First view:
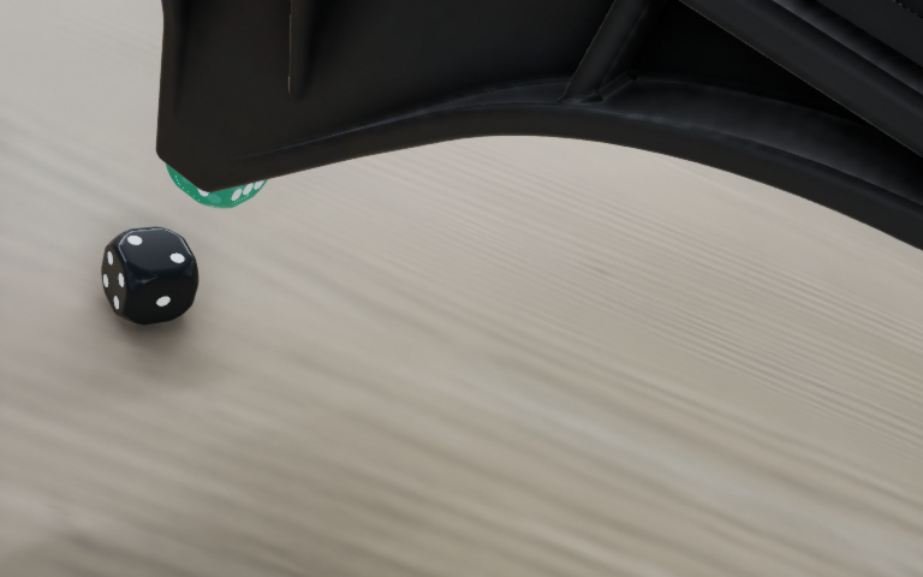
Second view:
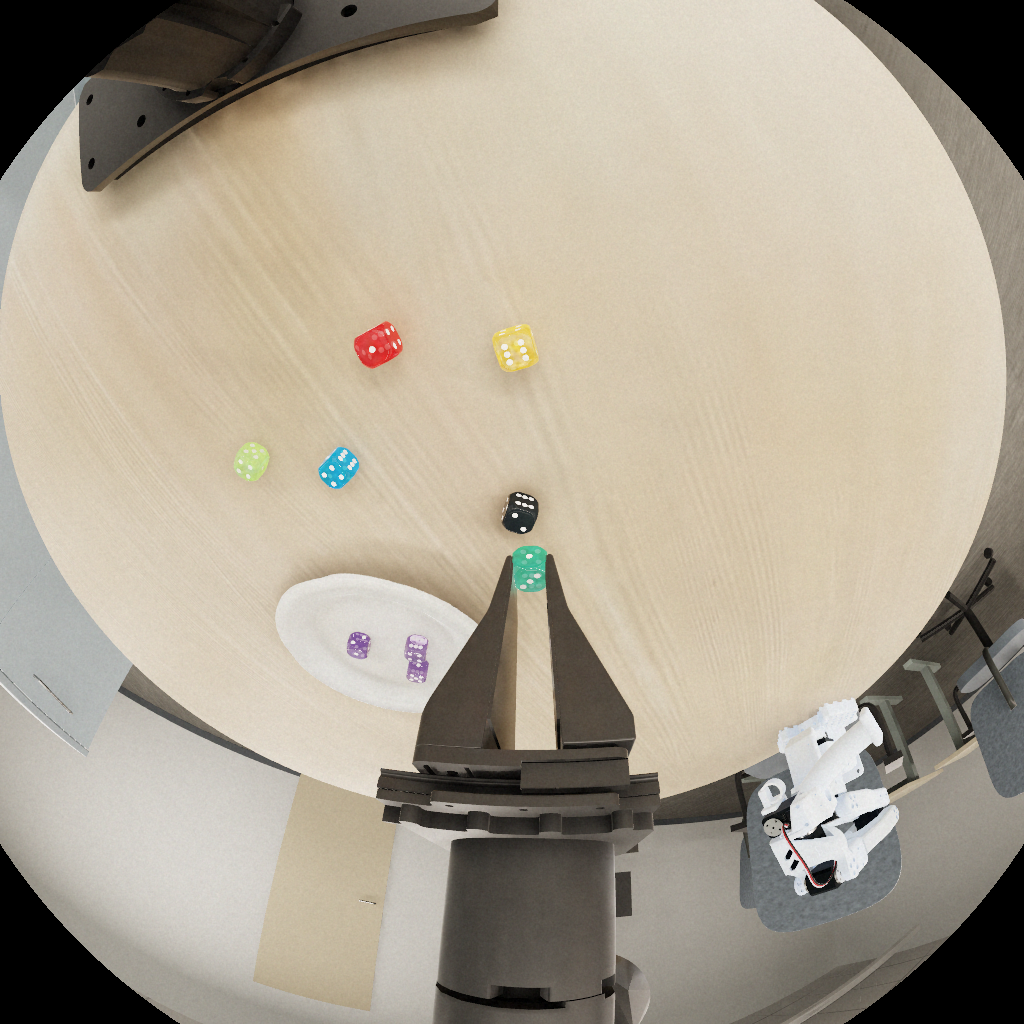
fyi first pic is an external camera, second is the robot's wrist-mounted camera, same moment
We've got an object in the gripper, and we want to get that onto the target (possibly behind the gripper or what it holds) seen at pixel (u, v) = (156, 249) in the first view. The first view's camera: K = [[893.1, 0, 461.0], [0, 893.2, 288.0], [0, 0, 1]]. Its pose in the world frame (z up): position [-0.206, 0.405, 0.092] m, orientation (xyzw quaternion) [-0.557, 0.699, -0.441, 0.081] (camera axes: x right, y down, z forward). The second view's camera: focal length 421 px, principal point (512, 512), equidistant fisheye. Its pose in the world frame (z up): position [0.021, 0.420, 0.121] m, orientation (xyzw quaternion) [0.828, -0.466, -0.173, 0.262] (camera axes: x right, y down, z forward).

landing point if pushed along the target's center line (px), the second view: (531, 530)
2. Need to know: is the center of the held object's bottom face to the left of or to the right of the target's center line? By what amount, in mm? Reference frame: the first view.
right, 6.9 mm
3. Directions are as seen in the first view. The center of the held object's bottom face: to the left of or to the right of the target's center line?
right
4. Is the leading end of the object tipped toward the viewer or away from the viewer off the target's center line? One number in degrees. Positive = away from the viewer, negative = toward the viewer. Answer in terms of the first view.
1.1
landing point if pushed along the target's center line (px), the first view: (194, 254)
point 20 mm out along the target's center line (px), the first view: (176, 164)
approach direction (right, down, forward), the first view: [-0.38, 0.71, 0.60]
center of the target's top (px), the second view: (519, 522)
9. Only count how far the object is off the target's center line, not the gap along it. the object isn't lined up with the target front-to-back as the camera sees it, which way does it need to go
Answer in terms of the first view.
forward, toward the camera
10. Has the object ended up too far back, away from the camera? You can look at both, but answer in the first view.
Yes
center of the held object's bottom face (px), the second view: (530, 556)
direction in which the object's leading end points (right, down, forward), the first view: [-0.38, 0.69, 0.61]
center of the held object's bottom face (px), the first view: (213, 184)
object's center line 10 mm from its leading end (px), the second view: (530, 574)
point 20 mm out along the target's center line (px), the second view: (517, 553)
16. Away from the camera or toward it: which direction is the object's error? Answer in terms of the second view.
Away from the camera.
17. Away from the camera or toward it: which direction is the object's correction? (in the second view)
Toward the camera.
